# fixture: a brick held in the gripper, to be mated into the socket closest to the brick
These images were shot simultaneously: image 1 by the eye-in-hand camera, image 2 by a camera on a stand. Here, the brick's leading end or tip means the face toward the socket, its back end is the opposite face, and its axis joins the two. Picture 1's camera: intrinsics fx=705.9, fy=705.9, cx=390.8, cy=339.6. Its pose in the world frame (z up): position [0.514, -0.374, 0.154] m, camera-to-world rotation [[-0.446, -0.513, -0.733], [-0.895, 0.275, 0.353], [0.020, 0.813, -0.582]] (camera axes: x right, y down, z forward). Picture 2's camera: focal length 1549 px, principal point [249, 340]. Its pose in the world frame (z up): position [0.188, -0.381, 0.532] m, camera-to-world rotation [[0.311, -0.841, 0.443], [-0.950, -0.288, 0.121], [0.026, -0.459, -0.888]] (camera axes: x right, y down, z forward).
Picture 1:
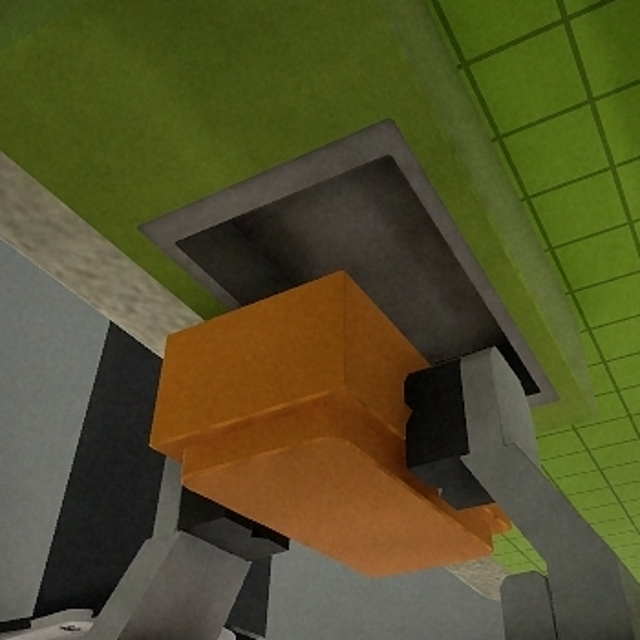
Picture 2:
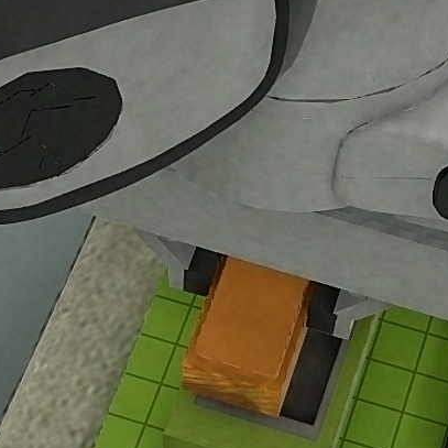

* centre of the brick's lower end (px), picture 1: [357, 395]
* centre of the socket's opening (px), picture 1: [385, 328]
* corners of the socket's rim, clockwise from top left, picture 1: [173, 242], [390, 153], [541, 392], [381, 433]
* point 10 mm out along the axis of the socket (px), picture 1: [386, 376]
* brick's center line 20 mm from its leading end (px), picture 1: [358, 501]
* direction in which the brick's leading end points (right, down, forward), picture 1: [-0.04, -0.83, 0.56]
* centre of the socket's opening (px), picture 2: [291, 320]
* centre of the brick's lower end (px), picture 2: [260, 318]
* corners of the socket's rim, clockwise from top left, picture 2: [270, 222], [372, 251], [313, 426], [206, 392]
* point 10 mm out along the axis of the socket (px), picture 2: [292, 306]
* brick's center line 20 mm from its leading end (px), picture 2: [261, 289]
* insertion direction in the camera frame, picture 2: [-0.03, 0.46, 0.89]
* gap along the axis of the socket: 7.6 mm
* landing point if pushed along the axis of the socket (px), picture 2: [259, 328]
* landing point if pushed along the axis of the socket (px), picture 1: [357, 360]
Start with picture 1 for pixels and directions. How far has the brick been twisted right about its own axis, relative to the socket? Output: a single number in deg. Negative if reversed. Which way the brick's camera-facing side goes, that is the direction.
-0.7
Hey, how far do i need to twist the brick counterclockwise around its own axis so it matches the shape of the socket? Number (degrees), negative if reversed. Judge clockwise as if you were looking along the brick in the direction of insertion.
-0.7
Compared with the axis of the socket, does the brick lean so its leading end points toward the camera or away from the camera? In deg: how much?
toward, 1.5°
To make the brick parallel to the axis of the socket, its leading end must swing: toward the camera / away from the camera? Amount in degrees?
away, 1.5°
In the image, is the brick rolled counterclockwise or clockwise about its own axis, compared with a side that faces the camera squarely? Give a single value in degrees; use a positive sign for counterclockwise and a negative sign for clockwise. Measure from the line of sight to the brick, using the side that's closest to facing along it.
28.9
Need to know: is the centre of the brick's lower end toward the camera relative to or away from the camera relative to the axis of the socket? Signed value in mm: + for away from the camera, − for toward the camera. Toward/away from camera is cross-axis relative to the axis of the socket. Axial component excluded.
9.8
